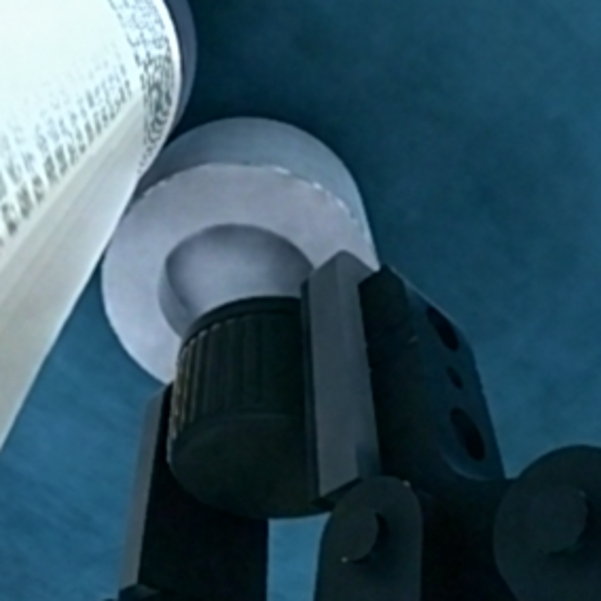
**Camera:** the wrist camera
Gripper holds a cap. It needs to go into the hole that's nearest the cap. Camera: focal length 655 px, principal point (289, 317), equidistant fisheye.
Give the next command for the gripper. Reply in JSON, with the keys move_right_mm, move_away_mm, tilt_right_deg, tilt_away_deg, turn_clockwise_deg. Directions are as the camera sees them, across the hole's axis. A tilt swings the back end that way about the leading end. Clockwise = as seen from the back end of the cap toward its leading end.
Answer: {"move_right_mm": -7.1, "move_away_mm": 5.2, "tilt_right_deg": -2, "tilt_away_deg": -12, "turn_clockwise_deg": 0}
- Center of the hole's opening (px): (239, 297)
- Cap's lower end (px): (276, 365)
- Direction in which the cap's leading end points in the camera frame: [-0.02, -0.70, 0.71]
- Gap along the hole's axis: 2.82 cm
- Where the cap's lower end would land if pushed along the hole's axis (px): (277, 276)
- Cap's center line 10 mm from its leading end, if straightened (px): (275, 407)
